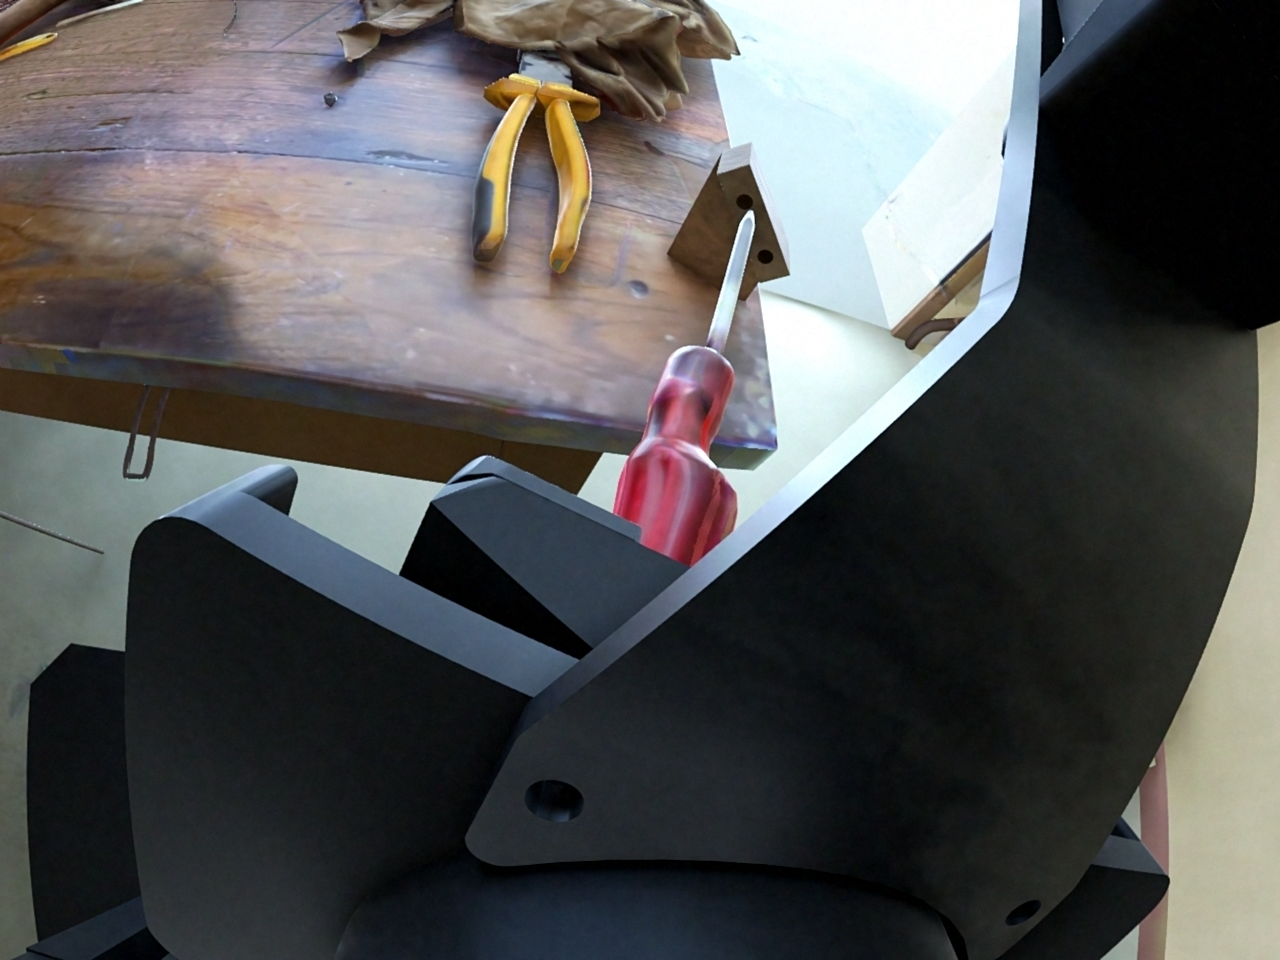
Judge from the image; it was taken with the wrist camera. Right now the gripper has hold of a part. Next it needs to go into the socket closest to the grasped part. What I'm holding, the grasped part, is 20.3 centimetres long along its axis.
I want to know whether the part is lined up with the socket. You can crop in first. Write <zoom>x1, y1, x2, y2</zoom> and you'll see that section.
<zoom>710, 170, 810, 270</zoom>
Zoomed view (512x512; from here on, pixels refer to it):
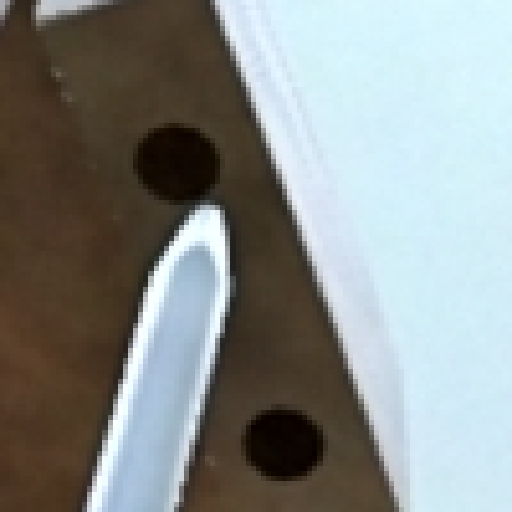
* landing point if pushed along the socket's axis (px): [210, 198]
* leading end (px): [209, 218]
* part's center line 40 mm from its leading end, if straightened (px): [193, 419]
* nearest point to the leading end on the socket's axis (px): [175, 183]
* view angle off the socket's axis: 19°
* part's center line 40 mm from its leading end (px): [129, 479]
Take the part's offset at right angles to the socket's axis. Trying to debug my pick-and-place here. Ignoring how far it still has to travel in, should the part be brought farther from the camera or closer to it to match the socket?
Closer
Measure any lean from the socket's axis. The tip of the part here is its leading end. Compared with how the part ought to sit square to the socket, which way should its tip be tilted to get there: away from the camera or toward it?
Away from the camera
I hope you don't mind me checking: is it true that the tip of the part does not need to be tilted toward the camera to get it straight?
Yes
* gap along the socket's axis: 4.7 mm
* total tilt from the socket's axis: 9°
